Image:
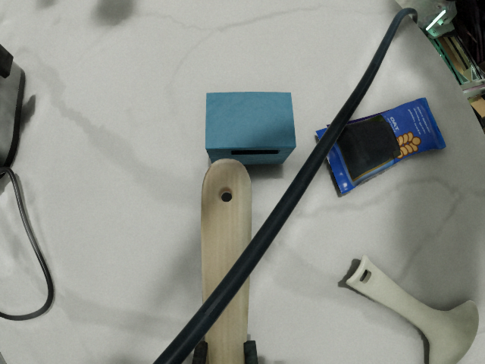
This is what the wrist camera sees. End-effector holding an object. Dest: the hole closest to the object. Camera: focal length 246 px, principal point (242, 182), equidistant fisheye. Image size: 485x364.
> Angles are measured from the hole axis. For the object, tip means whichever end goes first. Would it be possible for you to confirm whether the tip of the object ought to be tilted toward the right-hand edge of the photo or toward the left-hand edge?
It ought to be tilted toward the left-hand edge.
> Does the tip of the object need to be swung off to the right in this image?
No.
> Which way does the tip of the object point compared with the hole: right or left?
Right
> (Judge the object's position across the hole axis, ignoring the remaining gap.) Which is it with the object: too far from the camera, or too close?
Too close to the camera, 4.7 mm.
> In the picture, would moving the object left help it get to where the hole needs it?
No
